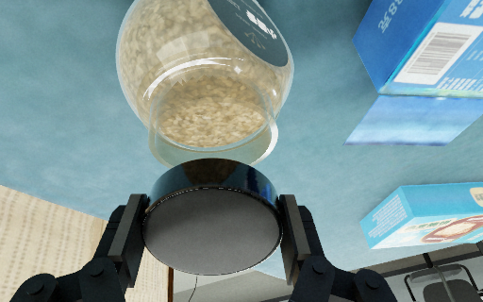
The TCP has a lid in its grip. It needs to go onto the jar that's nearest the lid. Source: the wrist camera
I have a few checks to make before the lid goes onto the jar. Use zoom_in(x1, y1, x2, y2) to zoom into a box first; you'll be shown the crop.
zoom_in(90, 40, 310, 260)
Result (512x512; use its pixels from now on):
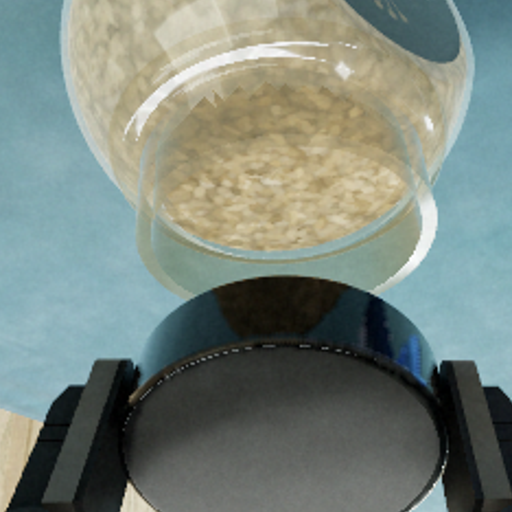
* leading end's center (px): [289, 391]
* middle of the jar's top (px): [290, 242]
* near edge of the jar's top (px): [283, 132]
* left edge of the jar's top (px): [137, 253]
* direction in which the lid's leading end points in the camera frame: [-0.04, -0.60, 0.80]
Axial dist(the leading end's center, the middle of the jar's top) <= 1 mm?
no
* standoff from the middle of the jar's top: 20 mm
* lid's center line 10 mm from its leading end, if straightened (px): [292, 434]
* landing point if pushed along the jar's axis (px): [283, 313]
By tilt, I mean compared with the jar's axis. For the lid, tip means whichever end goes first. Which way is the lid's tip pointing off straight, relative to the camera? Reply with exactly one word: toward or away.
away
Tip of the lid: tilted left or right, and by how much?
Right by 4.7°
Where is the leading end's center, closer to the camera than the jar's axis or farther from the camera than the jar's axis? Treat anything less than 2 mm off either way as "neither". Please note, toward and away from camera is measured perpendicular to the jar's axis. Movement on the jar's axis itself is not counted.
farther
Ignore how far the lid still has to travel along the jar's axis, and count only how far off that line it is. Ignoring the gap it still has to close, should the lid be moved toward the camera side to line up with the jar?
Yes
